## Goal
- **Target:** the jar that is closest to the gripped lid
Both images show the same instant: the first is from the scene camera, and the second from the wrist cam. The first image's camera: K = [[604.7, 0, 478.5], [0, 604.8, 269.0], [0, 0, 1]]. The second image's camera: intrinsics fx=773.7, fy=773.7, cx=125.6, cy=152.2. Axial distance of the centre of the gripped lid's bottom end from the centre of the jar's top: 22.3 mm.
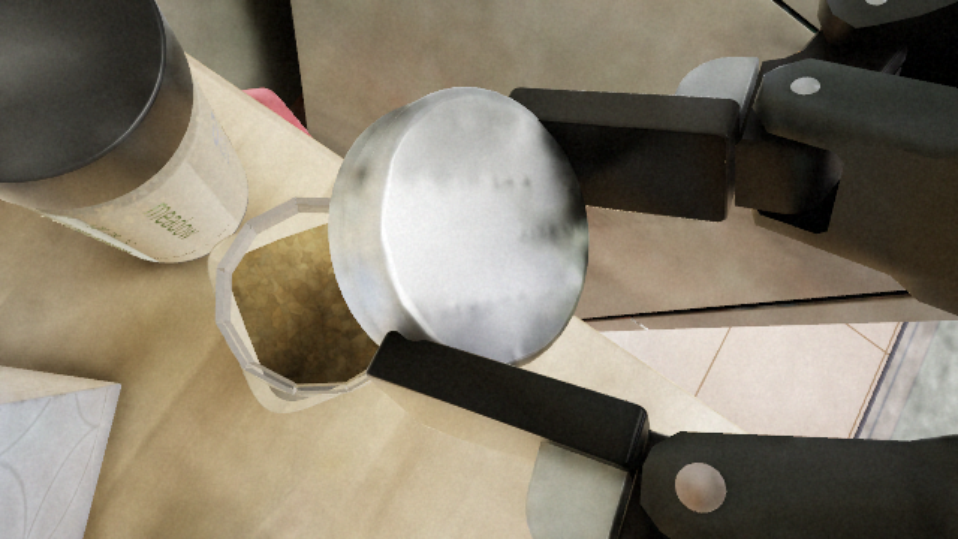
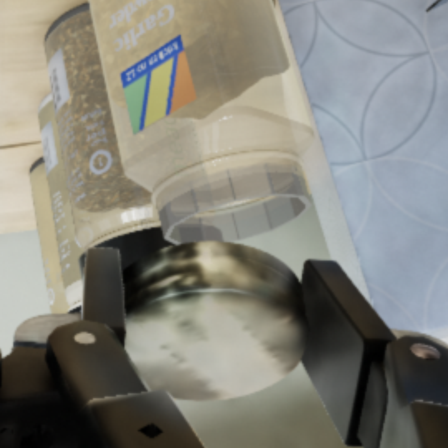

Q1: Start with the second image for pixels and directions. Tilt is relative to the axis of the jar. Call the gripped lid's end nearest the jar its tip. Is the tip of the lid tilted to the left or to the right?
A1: The tip is tilted to the right.
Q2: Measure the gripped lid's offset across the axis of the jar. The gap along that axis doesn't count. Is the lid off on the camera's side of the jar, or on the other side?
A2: the camera's side
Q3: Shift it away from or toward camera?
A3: Away
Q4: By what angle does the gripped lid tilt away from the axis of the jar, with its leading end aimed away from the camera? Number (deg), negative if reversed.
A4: 27
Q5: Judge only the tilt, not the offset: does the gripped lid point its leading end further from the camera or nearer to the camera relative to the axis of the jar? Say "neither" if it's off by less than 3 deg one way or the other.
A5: Further
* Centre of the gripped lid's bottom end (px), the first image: (452, 237)
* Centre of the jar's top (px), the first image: (321, 293)
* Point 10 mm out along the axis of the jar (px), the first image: (320, 288)
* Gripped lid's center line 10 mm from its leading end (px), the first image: (493, 229)
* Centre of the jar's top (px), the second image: (237, 222)
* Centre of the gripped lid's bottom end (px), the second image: (203, 306)
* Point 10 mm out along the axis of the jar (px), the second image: (246, 259)
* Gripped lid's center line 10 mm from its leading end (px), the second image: (207, 344)
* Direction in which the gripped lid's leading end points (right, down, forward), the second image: [-0.01, -0.67, 0.74]
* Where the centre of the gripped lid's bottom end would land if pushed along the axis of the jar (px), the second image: (182, 212)
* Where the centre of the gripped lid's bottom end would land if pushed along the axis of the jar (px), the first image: (432, 256)
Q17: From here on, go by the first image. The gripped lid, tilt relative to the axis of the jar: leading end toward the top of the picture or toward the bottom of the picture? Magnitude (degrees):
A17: 1 deg up
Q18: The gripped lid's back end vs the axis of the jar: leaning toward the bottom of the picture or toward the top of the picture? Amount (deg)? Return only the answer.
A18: 1 deg down
